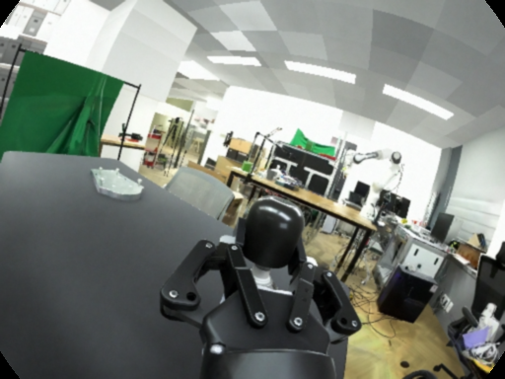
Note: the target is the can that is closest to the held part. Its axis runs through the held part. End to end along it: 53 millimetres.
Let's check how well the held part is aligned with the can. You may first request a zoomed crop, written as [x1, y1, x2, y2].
[190, 170, 300, 280]
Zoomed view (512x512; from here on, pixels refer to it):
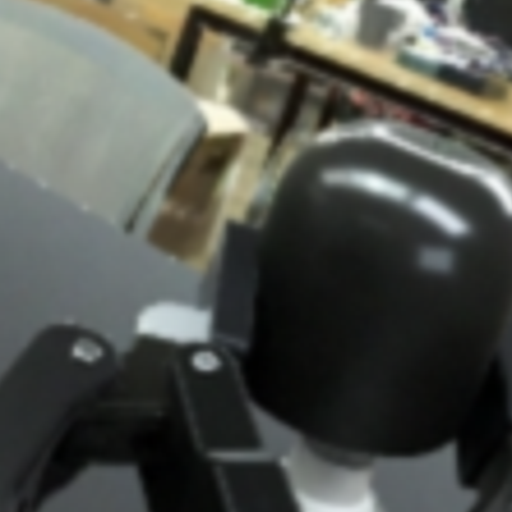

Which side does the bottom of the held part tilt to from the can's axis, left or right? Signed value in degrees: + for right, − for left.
-1

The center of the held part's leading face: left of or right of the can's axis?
Left

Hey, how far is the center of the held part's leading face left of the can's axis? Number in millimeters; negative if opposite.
5.1

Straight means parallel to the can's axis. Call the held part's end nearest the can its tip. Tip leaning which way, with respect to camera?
Away from the camera.

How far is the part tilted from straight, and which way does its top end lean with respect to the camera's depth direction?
3 degrees, top end toward the camera

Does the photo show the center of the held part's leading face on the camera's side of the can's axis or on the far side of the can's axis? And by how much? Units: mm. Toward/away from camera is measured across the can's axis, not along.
Far side, 5.0 mm

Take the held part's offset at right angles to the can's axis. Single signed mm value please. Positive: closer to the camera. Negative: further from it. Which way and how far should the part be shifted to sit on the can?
5.0

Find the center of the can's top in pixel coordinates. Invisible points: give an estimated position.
[339, 445]

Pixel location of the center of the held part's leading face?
[340, 379]

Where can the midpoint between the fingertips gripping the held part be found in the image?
[358, 290]

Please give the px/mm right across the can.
4.9

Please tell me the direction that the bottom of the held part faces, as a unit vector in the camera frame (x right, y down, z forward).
[-0.32, 0.92, 0.22]

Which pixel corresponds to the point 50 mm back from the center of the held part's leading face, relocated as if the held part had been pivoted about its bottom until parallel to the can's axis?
[429, 156]

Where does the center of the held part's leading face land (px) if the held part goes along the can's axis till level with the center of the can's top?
[321, 426]
